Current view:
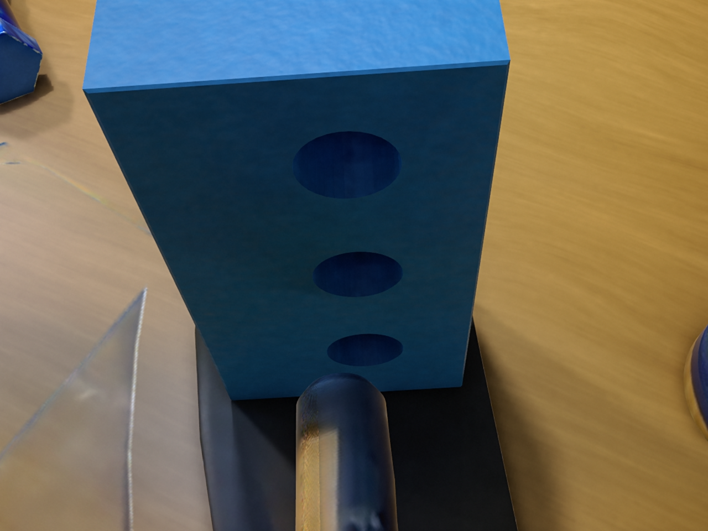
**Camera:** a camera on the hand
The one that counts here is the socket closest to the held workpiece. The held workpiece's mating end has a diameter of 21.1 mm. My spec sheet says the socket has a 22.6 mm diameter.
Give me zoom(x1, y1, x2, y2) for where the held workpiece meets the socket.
zoom(180, 121, 590, 531)
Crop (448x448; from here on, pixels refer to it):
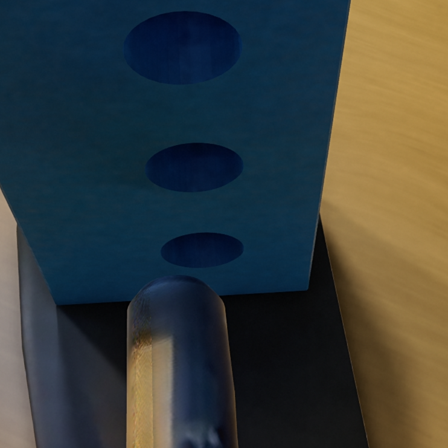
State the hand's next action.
Tilt the held workpiece's tail end 16 degrees further from the camera, pivoting on its leading end. Move the held workpiece 5.4 mm to the right and 3.1 mm nearer to the camera. Then guide it straight in.
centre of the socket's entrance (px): (194, 168)
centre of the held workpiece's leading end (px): (175, 297)
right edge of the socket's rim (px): (243, 166)
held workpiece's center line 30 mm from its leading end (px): (180, 423)
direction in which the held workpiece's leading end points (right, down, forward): [-0.04, -0.69, 0.73]
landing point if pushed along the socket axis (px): (171, 176)
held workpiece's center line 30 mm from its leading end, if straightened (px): (180, 440)
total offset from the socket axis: 6.2 mm
